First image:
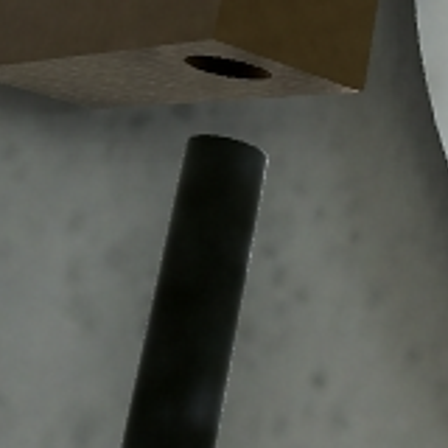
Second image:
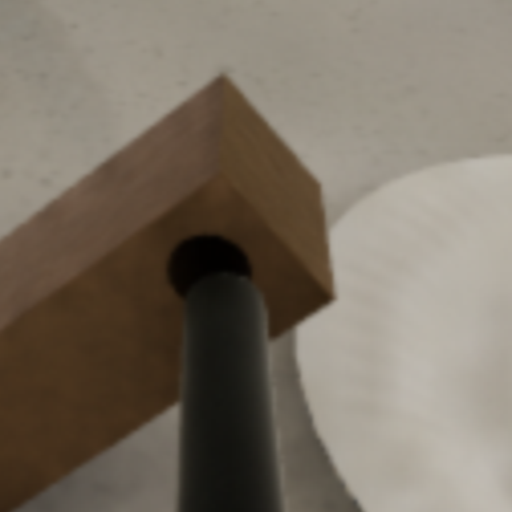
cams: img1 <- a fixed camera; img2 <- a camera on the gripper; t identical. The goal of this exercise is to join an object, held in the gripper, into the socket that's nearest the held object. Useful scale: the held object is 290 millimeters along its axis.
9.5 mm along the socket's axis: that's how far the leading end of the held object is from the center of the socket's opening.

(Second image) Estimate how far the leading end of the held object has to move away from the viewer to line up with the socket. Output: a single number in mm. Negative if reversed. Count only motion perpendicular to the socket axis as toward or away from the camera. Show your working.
The second image: leading end at (224, 308), socket at (209, 271)
The first image: leading end at (227, 146), socket at (228, 68)
Let g be the gap along the axis, d the offset away from the second image's camera, and s the offset to the right in the second image
s ≈ 2.1 mm
In the second image it looks 4.3 mm out along the axis: 0.52 g + 0.85 d - 0.01 s = 4.3
In the first image it looks 9.1 mm out along the axis: 0.98 g + 0.2 d - 0.05 s = 9.1
Solving: g = 9.5 mm, d = -0.8 mm
Answer: 0.8

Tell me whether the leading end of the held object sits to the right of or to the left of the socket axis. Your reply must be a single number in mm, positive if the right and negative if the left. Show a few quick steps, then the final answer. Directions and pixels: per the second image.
Leading end at (224, 308), socket at (209, 271)
Gap along the axis ≈ 9.5 mm
Pushed straight in, it lands at (225, 267)
Its miss has a component of 16.0 px to the right
Scale that way ≈ 7.76 px/mm
Offset = 16.0 / 7.76 = 2.1 mm
Answer: 2.1

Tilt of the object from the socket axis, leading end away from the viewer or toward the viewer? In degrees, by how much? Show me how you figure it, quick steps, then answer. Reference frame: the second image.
If it were straight, the object would be seen about 33° from end-on
It's seen about 27° from end-on
Its rear end leans 33 - 27 = 6° toward the viewer, so its leading end points away from the viewer
Answer: away, 6°

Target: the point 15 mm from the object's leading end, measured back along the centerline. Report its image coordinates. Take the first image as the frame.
(201, 274)

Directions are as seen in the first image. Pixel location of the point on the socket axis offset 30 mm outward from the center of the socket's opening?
(176, 323)

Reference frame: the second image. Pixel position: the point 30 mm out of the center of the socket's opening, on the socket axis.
(202, 420)

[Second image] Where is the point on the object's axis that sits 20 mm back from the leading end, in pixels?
(225, 394)

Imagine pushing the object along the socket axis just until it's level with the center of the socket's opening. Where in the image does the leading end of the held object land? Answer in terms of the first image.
(243, 68)

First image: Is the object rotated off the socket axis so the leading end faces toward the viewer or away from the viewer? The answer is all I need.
away

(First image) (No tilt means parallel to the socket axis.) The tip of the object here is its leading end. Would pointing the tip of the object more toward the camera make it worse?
No
